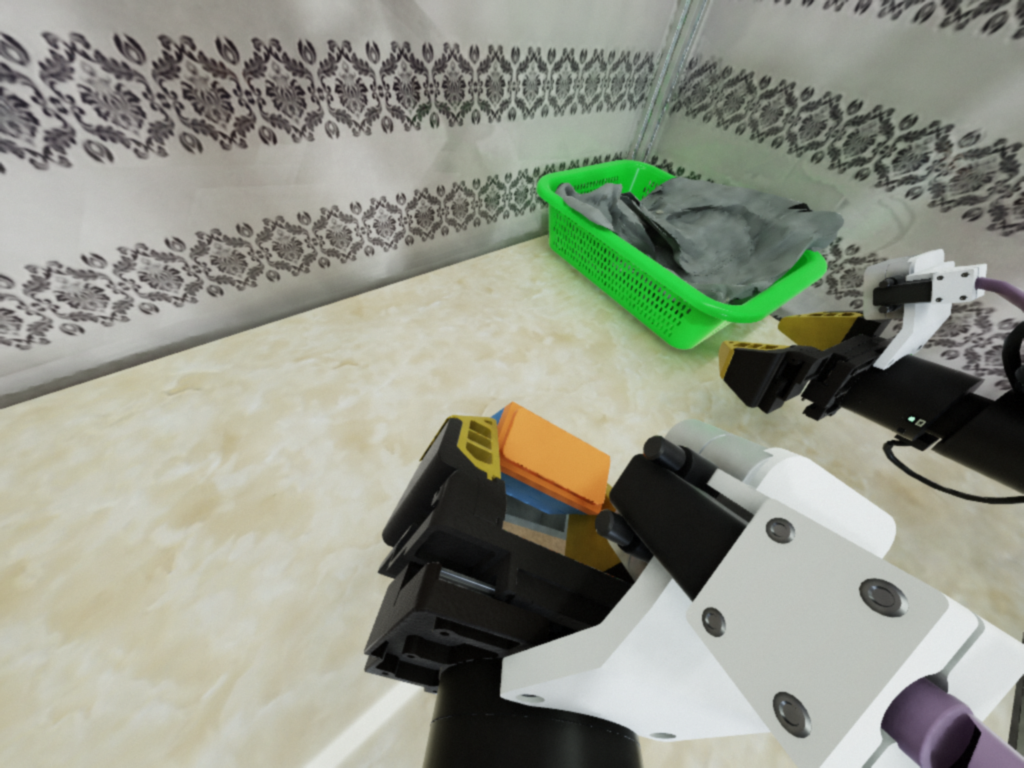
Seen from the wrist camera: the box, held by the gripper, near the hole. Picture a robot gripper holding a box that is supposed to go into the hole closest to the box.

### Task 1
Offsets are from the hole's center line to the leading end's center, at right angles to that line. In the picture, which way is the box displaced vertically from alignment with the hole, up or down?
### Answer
Up

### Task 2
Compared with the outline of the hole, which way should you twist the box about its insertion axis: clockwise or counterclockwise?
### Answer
Twist it counterclockwise.

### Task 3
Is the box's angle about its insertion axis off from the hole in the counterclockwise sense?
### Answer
No.

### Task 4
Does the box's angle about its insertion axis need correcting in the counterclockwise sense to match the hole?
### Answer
Yes.

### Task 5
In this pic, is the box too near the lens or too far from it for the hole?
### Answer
Too near

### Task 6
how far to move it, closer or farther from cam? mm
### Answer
farther, 5 mm
